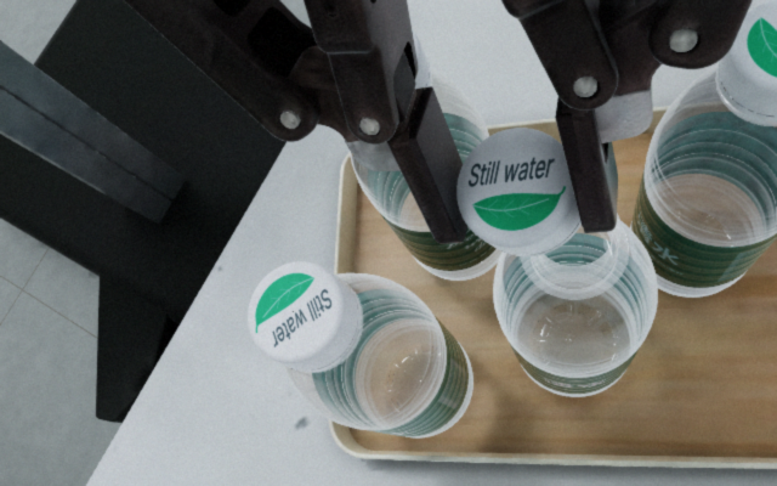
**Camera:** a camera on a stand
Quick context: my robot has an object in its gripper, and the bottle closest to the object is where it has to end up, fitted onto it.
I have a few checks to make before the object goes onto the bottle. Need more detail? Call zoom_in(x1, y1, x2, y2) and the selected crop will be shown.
zoom_in(390, 60, 700, 370)
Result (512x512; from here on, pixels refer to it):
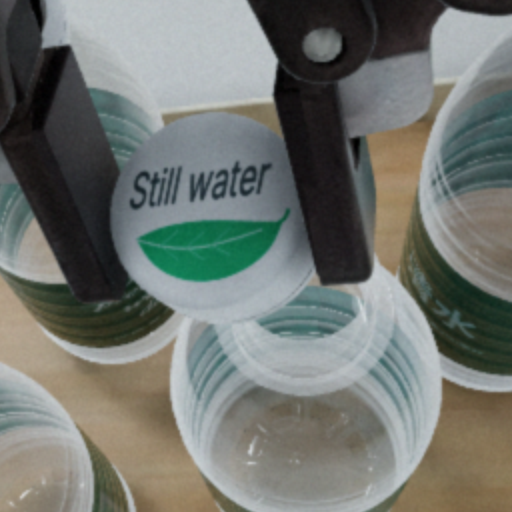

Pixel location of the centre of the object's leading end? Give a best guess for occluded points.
[228, 228]

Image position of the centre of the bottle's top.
[302, 279]

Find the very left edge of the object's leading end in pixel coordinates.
[135, 240]

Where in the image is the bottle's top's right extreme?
[382, 272]

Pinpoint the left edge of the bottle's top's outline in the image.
[225, 285]

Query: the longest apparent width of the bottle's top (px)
156 px

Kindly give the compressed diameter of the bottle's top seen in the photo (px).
141 px

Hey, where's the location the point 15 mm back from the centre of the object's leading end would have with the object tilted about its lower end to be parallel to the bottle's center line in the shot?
[222, 191]

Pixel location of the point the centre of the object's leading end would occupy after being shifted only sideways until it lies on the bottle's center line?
[302, 262]

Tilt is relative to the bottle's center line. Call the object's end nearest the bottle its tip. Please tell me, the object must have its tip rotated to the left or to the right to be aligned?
To the left.

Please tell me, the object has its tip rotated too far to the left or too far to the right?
Too far to the right.

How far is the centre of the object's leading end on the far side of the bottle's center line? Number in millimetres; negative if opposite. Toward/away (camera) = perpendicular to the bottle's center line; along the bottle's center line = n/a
7.2

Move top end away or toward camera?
away

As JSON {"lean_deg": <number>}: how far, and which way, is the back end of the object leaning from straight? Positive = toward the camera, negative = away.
{"lean_deg": 10}
